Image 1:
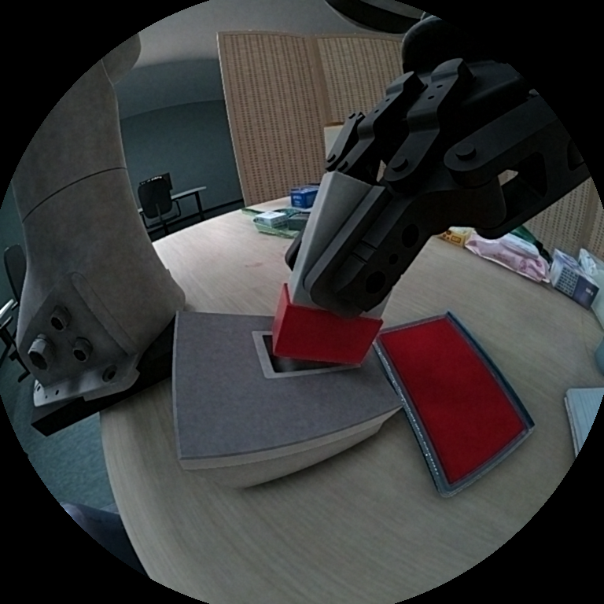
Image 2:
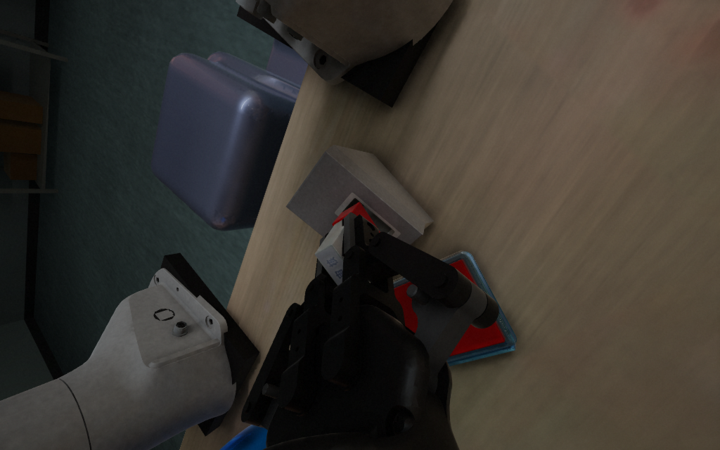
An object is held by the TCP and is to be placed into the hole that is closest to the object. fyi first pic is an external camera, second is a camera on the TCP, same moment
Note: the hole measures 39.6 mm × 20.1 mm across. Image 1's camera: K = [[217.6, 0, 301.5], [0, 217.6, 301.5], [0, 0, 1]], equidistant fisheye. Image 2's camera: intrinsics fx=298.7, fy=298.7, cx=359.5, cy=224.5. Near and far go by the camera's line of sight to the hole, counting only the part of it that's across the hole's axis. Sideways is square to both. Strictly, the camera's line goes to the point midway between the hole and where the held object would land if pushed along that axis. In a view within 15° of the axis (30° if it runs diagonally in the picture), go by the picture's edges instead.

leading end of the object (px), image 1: [316, 346]
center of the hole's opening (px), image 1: [309, 351]
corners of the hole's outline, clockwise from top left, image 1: [261, 334], [334, 334], [353, 364], [274, 373]
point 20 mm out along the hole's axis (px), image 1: [328, 317]
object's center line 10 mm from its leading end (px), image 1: [324, 327]
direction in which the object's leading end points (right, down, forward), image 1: [-0.27, 0.86, 0.43]
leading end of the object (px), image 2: [364, 228]
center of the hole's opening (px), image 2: [367, 223]
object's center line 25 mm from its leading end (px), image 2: [356, 242]
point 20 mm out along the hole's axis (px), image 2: [360, 236]
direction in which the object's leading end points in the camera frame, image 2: [0.22, -0.37, 0.90]
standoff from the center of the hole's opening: 5 mm
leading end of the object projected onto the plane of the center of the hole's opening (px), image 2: [365, 224]
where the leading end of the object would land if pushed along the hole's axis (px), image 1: [311, 354]

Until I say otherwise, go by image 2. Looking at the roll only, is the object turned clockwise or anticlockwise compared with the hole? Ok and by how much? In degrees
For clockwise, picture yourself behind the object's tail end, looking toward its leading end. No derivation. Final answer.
16° clockwise

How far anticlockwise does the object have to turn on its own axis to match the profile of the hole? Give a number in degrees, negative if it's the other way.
+16

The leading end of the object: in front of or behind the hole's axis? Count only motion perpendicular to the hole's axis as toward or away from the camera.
behind

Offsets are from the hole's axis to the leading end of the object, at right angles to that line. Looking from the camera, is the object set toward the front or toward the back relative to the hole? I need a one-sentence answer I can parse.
It is set toward the back.

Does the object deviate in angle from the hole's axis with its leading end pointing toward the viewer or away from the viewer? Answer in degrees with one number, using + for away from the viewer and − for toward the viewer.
+8

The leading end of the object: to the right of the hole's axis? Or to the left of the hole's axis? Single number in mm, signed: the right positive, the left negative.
0

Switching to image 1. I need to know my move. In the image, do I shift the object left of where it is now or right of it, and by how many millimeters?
Left of it, 2 mm
